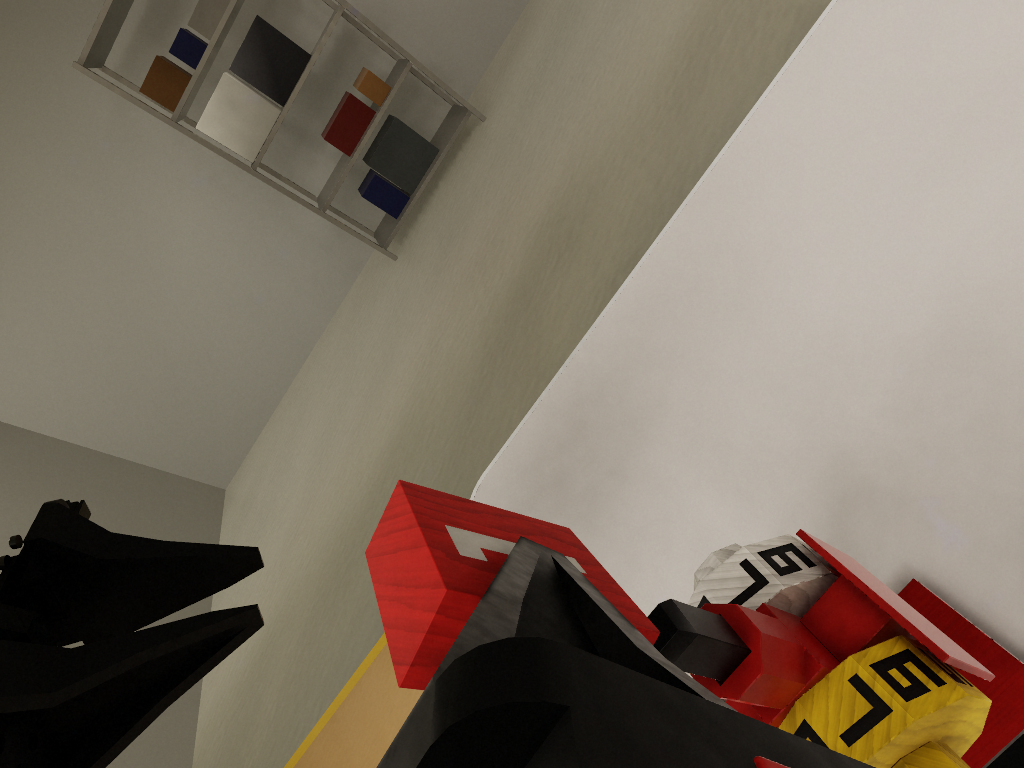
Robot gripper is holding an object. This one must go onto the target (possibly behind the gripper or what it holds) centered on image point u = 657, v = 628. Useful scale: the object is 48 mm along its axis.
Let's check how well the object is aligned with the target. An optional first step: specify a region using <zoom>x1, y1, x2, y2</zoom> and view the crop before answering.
<zoom>440, 420, 740, 720</zoom>
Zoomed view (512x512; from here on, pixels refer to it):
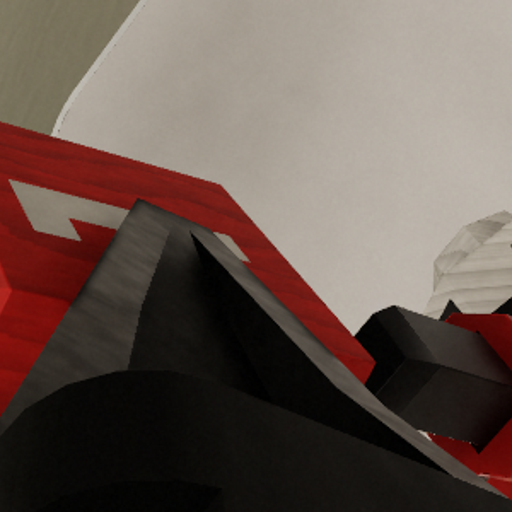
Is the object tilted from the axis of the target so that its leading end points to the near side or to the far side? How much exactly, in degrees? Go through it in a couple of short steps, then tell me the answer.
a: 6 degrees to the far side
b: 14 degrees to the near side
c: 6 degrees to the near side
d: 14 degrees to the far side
If it were straight, the object would be seen about 44° from end-on
It's seen about 50° from end-on
Its rear end leans 50 - 44 = 6° to the far side, so its leading end points to the near side
So: c
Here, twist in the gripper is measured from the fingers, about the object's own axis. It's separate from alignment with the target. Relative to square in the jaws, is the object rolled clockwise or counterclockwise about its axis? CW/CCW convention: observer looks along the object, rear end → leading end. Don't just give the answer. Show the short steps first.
Across its leading end, its midline runs from (225, 381) to (289, 261)
Square in the fingers, that would run from (220, 372) to (295, 269)
So it's rolled about 10° counterclockwise
So: Counterclockwise
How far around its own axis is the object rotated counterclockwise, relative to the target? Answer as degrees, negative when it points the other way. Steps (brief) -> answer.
Across its leading end, its midline runs from (225, 381) to (289, 261)
Matched to the target, that would run from (219, 369) to (296, 272)
So it's rolled about 13° counterclockwise
So: +13
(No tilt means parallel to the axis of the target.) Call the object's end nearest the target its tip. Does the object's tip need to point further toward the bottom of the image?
Yes
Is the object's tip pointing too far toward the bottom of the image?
No
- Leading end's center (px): (257, 321)
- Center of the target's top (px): (371, 355)
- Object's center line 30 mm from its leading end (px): (65, 281)
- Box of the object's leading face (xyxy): [166, 183, 378, 499]
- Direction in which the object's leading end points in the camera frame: [0.83, 0.34, 0.45]
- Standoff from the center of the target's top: 24.7 mm
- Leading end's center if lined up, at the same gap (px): (257, 322)
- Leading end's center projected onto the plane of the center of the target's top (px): (371, 355)
